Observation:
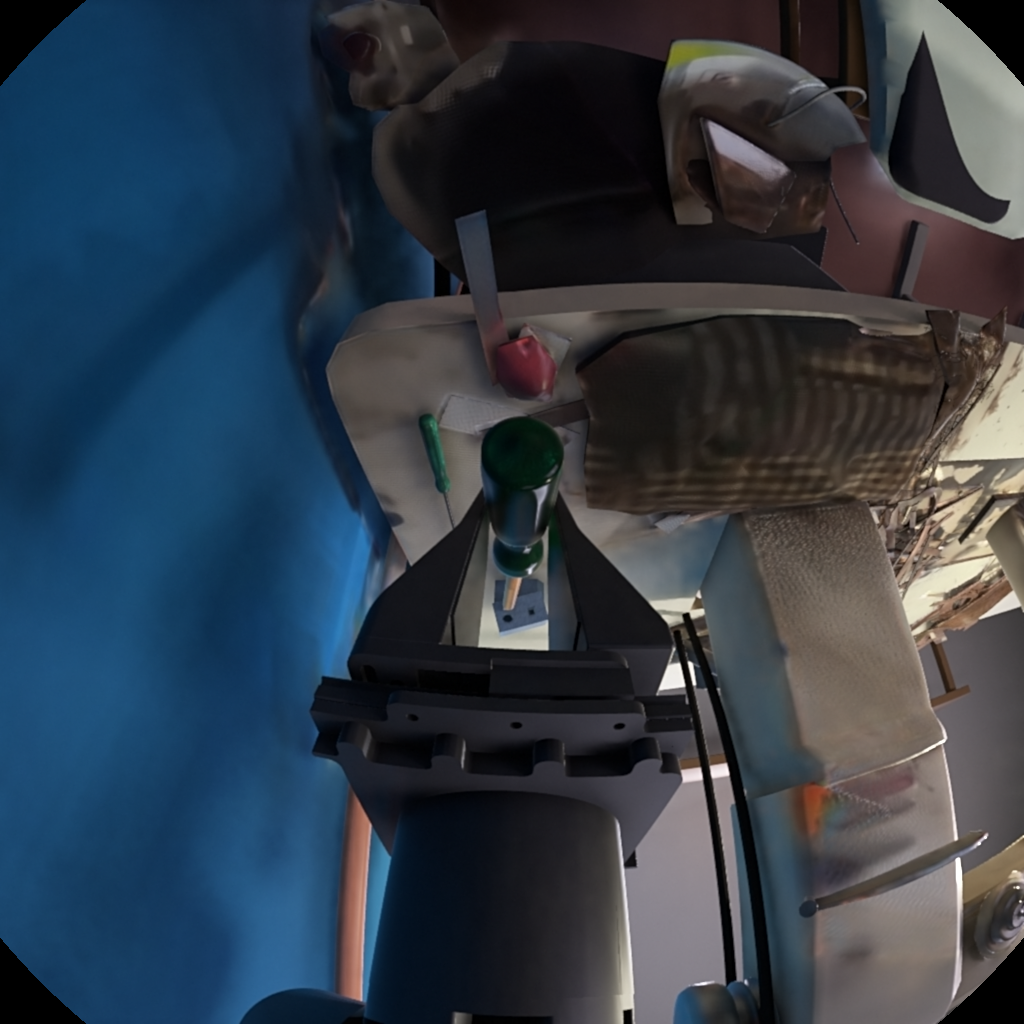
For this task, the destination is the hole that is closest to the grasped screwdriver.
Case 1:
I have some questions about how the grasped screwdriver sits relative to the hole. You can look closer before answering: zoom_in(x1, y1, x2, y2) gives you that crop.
zoom_in(450, 560, 550, 660)
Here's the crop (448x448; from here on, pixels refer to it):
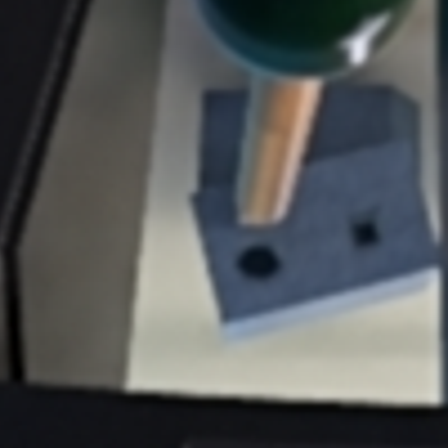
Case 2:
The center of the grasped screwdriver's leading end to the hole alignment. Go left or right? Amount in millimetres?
0.1 mm left
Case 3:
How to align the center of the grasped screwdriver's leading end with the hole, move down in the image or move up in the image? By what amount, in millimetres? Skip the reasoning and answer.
5.5 mm down
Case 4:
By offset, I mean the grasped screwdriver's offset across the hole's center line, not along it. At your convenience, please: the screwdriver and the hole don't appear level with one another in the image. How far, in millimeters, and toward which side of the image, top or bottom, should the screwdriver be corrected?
Toward the bottom, 5.5 mm
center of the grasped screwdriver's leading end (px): x=258, y=219
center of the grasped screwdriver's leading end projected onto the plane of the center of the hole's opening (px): x=258, y=220
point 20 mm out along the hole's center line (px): x=258, y=240
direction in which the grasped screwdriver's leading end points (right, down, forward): [-0.02, 0.41, 0.91]
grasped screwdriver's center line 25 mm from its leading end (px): x=260, y=182
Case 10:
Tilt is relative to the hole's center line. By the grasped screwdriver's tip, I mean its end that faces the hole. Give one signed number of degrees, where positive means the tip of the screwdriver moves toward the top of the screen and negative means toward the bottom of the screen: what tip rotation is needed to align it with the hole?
4.4
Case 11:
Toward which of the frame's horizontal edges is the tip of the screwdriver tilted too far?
Toward the bottom edge
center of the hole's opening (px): x=257, y=256
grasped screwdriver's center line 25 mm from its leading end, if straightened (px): x=259, y=195
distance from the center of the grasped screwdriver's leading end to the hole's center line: 5.5 mm
